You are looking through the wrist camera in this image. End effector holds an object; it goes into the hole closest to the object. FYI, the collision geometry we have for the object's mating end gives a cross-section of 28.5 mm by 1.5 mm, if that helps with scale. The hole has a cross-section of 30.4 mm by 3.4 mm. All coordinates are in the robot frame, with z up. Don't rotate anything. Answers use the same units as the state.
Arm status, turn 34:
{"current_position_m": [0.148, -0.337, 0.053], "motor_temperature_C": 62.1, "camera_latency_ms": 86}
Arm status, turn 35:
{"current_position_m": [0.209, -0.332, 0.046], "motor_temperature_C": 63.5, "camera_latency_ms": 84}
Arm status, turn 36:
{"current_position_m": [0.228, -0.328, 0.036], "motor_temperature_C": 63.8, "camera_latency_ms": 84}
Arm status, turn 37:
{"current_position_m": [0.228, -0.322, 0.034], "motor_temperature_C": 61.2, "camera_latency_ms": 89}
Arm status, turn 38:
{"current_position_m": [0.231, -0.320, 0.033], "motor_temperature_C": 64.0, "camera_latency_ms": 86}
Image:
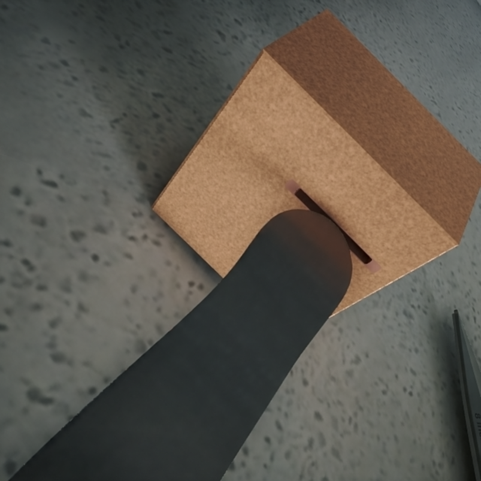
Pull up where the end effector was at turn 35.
[0.209, -0.332, 0.046]
